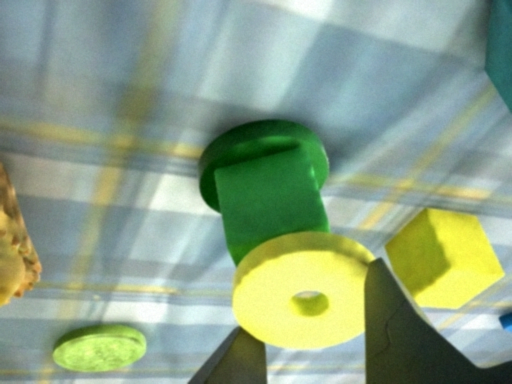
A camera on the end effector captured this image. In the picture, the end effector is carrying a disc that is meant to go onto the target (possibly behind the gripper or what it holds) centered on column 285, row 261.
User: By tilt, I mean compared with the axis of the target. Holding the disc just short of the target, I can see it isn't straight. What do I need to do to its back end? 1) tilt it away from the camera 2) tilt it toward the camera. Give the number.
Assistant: 1
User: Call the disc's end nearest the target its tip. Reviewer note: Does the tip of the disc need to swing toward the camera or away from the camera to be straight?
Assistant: The tip needs to swing 14° toward the camera.
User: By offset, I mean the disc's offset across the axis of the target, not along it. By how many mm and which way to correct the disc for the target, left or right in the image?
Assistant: 4.5 mm left
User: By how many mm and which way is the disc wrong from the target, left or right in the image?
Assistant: 4.5 mm right
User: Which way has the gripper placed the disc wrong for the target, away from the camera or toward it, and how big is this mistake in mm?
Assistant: Away from the camera, 1.7 mm.
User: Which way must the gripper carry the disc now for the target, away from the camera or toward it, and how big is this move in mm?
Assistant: Toward the camera, 1.7 mm.
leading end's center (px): [306, 283]
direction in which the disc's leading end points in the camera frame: [-0.02, -0.64, 0.77]
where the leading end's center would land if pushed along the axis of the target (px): [300, 260]
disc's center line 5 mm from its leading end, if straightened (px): [310, 298]
